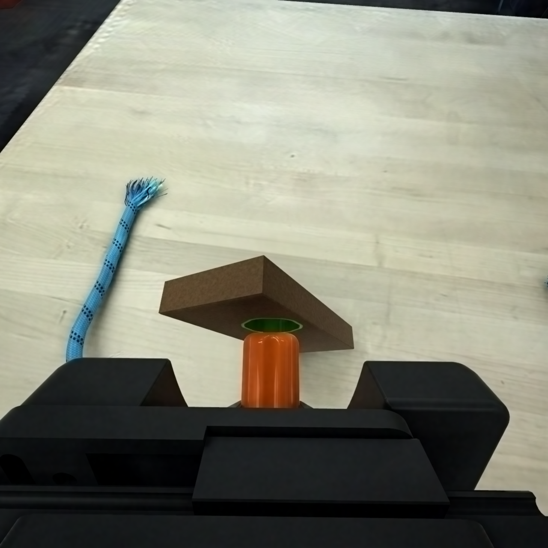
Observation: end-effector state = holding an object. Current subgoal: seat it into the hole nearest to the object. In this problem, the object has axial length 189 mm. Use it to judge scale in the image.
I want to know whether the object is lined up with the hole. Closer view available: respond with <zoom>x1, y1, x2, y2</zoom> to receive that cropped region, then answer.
<zoom>200, 270, 360, 430</zoom>
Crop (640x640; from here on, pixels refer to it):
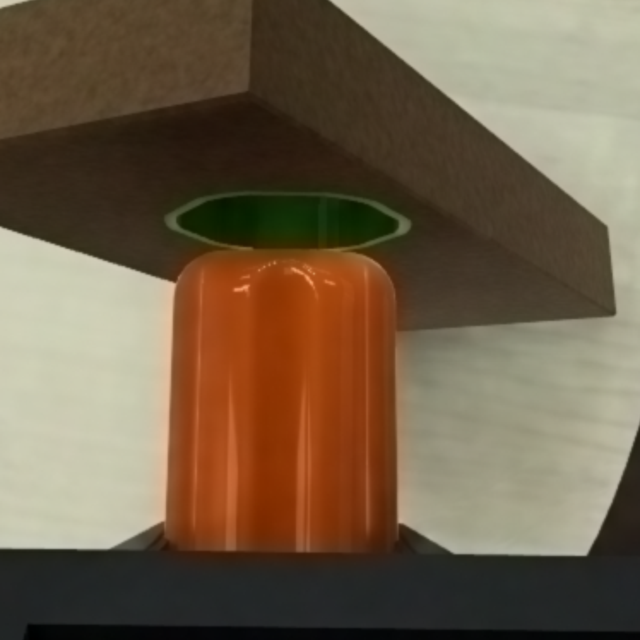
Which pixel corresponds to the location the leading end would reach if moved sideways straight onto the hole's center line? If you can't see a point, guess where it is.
(286, 282)
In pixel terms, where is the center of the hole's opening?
(287, 224)
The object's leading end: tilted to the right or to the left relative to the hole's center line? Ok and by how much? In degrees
1 degree left
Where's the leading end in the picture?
(285, 251)
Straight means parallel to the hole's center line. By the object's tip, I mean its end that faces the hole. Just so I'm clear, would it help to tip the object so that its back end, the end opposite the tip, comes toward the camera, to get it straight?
Yes
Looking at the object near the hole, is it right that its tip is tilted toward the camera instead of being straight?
Yes
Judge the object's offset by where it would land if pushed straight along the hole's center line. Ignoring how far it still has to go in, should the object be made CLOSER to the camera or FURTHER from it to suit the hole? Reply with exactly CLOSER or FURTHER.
FURTHER
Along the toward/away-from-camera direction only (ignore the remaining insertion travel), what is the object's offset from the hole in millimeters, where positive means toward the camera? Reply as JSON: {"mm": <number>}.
{"mm": 20.4}
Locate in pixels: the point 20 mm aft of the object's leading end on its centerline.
(282, 410)
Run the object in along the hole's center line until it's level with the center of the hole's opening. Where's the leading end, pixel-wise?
(286, 187)
